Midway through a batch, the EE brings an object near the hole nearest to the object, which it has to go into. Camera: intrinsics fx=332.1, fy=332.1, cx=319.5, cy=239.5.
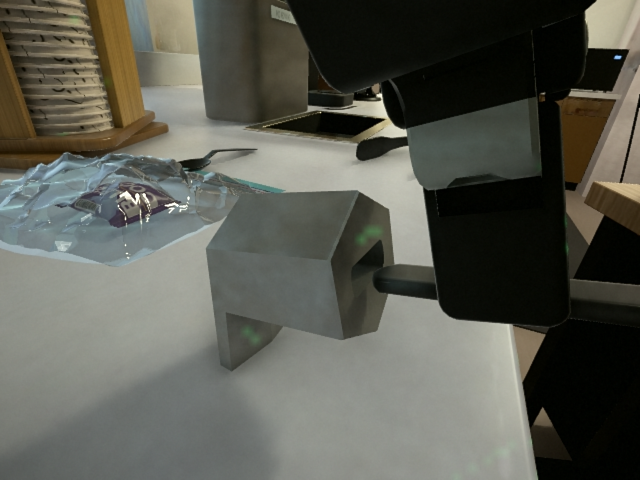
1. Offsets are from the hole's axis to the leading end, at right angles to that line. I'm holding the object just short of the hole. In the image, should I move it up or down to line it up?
up
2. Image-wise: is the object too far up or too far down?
Too far down
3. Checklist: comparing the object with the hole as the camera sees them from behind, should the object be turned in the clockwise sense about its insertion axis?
No
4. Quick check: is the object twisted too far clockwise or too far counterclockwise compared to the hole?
clockwise
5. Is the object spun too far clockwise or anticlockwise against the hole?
clockwise
